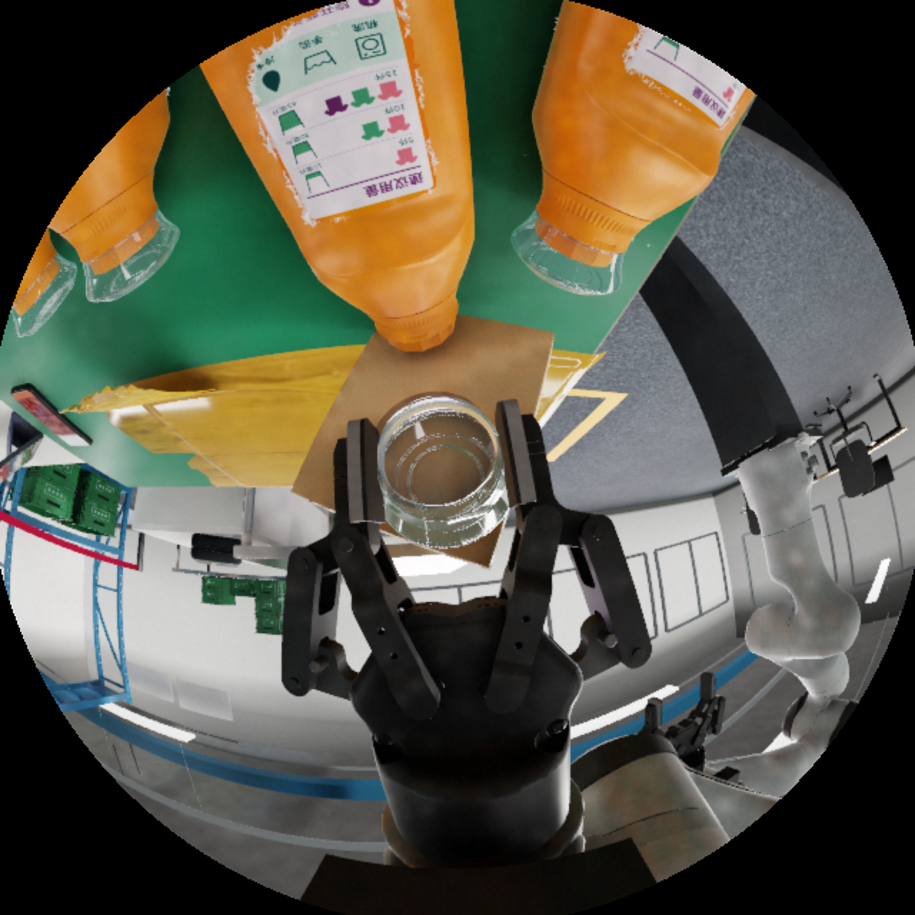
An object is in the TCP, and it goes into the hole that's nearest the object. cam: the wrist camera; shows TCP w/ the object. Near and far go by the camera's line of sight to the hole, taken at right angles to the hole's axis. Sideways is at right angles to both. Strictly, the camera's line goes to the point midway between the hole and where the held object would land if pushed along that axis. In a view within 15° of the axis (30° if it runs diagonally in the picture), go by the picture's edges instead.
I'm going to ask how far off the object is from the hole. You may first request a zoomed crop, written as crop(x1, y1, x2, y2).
crop(320, 320, 630, 630)
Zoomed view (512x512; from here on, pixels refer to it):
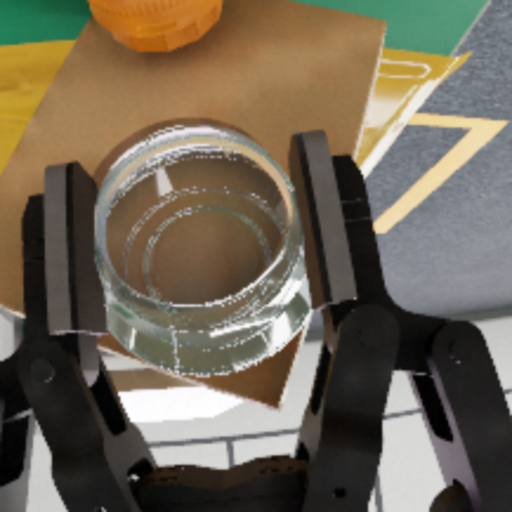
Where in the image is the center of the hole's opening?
[179, 206]
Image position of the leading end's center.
[207, 265]
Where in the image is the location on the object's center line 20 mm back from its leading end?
[199, 238]
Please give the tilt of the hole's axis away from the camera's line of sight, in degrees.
27
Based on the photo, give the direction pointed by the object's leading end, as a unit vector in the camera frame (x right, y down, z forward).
[0.06, 0.39, 0.92]
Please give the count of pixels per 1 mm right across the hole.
3.3
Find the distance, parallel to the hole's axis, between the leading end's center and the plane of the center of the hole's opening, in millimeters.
4.0 mm
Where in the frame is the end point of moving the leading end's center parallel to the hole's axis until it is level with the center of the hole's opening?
[209, 269]
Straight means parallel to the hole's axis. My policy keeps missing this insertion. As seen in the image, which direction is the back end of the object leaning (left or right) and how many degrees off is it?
Right, 4 degrees
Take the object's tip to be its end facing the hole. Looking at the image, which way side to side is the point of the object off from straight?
Left
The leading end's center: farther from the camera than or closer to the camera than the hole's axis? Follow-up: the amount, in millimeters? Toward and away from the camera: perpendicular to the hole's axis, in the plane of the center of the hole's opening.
22.1 mm closer
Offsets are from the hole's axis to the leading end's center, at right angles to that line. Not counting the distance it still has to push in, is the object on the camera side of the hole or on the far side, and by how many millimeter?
On the camera side, 22.1 mm.
